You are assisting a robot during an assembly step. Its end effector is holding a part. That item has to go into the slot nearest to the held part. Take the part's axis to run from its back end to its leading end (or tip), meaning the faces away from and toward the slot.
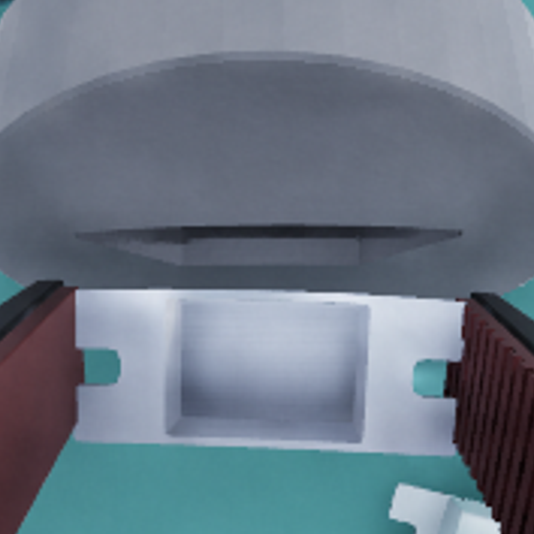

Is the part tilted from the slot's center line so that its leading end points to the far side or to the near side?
near side
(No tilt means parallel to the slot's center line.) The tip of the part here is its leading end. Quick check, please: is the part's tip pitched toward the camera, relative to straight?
Yes
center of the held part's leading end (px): (269, 288)
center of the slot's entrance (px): (268, 245)
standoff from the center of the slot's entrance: 8.5 mm
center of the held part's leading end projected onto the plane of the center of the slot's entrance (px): (269, 241)
